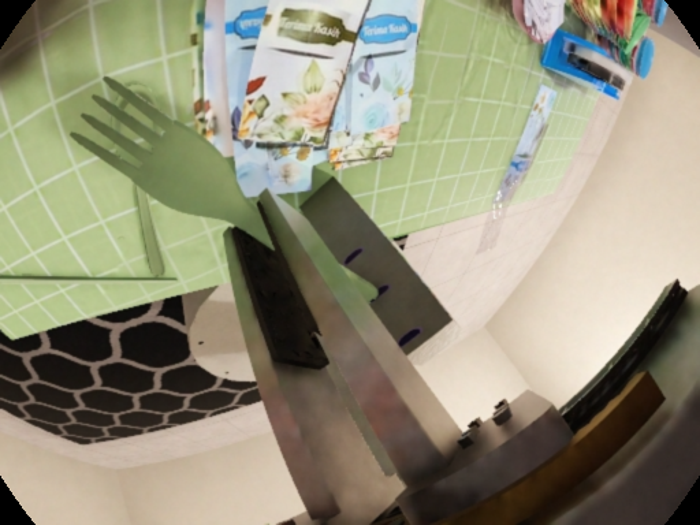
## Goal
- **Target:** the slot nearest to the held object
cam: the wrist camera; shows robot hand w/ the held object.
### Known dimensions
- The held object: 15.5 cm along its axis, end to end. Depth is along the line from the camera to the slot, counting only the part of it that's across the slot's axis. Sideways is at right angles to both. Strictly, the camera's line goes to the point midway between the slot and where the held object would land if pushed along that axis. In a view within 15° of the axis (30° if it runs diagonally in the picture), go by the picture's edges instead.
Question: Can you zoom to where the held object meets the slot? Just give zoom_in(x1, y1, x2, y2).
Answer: zoom_in(310, 200, 450, 340)
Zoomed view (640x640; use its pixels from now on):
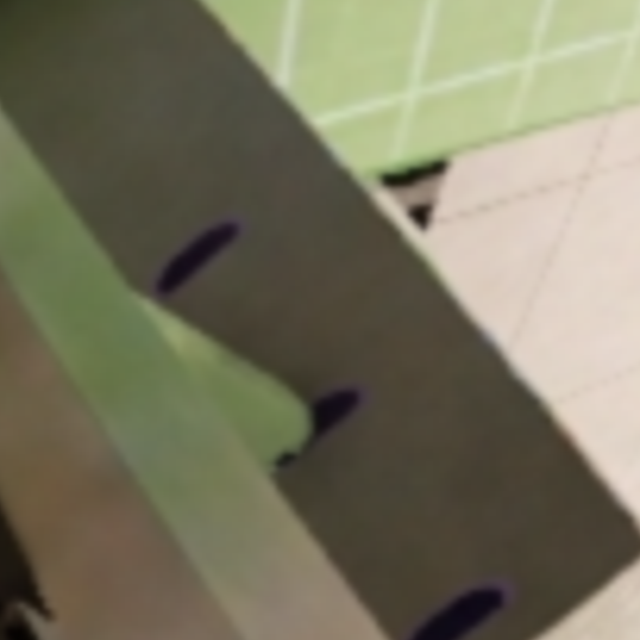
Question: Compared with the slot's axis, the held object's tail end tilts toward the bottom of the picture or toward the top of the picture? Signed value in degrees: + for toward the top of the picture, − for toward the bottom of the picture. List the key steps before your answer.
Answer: Leading end at [282, 455]
10 mm back along its center line: [245, 431]
If it were straight, that would be at [246, 435]
The difference has a component of 2.3 px toward the top of the picture
At about 8.44 px/mm, that's 2.3 / 8.44 = 0.3 mm
Its tail end leans asin(0.3 / 10) = 2° that way, so its leading end points toward the bottom of the picture
Final answer: 2
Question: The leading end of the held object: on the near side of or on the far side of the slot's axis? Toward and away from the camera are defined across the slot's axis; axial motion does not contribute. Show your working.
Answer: Leading end at [282, 455], slot at [312, 424]
Gap along the axis ≈ 15.8 mm
Pushed straight in, it lands at [331, 483]
Its miss has a component of 47.5 px to the near side
Scale that way ≈ 6.49 px/mm
Offset = 47.5 / 6.49 = 7.3 mm
Final answer: near side
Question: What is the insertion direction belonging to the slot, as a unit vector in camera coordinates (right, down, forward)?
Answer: [0.48, 0.35, 0.80]
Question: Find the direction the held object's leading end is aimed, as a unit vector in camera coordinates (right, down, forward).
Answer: [0.51, 0.39, 0.77]
